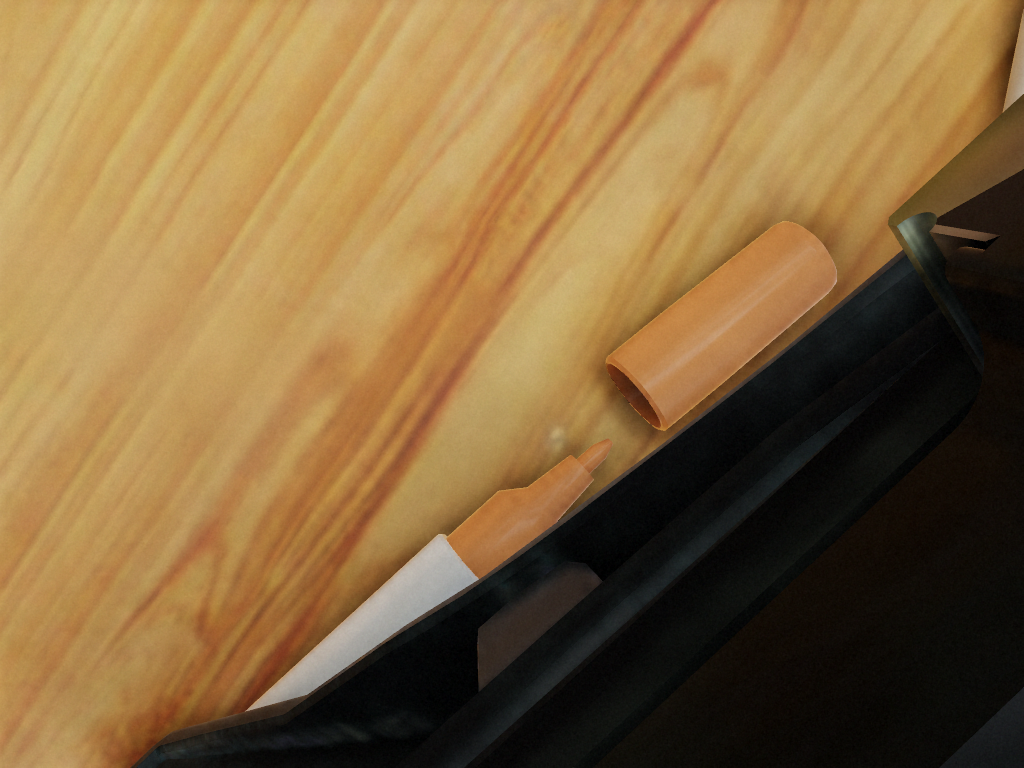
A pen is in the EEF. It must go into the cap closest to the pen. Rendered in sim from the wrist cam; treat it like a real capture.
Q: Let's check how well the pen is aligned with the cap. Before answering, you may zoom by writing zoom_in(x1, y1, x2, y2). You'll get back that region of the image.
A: zoom_in(420, 300, 810, 690)
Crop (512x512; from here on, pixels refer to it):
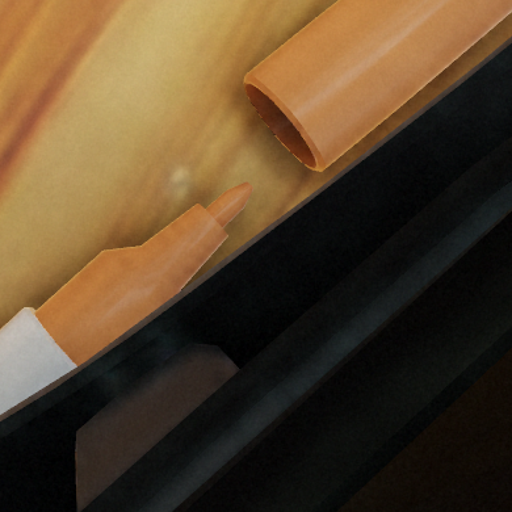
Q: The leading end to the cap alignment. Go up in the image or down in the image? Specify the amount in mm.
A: Up, 3 mm
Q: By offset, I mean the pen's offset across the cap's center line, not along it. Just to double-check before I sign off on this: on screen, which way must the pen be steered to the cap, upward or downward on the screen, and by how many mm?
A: Upward, 3 mm
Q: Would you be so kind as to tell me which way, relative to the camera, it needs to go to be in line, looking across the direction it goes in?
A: Away from the camera
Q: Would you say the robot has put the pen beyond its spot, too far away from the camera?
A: No
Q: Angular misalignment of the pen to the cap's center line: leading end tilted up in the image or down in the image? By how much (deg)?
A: Up, 3°
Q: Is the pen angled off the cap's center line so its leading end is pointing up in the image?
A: Yes
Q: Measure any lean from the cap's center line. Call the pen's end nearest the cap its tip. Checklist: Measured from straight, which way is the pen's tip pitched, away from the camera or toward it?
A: The tip is pitched 3° toward the camera.
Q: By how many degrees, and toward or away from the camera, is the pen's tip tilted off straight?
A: 3 degrees, toward the camera.
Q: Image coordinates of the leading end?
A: (250, 185)
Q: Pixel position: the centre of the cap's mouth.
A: (280, 125)
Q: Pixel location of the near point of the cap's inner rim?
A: (288, 118)
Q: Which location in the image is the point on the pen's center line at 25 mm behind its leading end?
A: (62, 358)
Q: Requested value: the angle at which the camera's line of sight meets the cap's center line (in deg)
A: 79°
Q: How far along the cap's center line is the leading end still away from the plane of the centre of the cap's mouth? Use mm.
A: 6 mm
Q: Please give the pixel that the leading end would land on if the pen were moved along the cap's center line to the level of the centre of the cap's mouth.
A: (300, 144)
